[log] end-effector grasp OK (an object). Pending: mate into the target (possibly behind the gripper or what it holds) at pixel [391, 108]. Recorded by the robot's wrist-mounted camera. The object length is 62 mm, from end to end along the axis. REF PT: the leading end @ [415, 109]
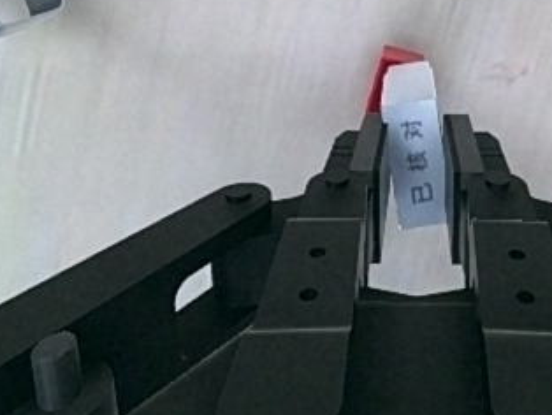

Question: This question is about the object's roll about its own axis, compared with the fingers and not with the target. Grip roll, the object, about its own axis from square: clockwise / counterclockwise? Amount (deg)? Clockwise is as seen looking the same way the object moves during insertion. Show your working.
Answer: Across its leading end, its midline runs from [395, 112] to [435, 106]
Square in the fingers, that would run from [394, 109] to [435, 109]
So it's rolled about 9° counterclockwise
Answer: Counterclockwise, 9 degrees
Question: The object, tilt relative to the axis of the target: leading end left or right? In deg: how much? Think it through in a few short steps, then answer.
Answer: Leading end at [415, 109]
50 mm back along its center line: [416, 151]
If it were straight, that would be at [417, 166]
The difference has a component of 1.3 px left
At about 3.55 px/mm, that's 1.3 / 3.55 = 0.4 mm
Its back end leans asin(0.4 / 50) = 0° that way
Answer: 0 degrees
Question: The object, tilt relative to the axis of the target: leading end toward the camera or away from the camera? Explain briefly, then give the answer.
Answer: Leading end at [415, 109]
50 mm back along its center line: [416, 151]
If it were straight, that would be at [417, 166]
The difference has a component of 15.5 px toward the camera
At about 3.36 px/mm, that's 15.5 / 3.36 = 4.6 mm
Its back end leans asin(4.6 / 50) = 5° that way, so its leading end points away from the camera
Answer: Away
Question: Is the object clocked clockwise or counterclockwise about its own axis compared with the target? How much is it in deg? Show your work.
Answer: Across its leading end, its midline runs from [395, 112] to [435, 106]
Matched to the target, that would run from [395, 103] to [434, 114]
So it's rolled about 25° counterclockwise
Answer: Counterclockwise, 25 degrees
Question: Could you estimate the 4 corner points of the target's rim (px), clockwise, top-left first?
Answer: [383, 59], [424, 70], [398, 157], [358, 146]
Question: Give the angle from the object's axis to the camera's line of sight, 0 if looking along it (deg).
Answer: 13 degrees
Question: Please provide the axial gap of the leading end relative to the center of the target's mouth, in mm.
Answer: 2.5 mm
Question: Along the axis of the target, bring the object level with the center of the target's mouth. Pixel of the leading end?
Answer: [415, 107]
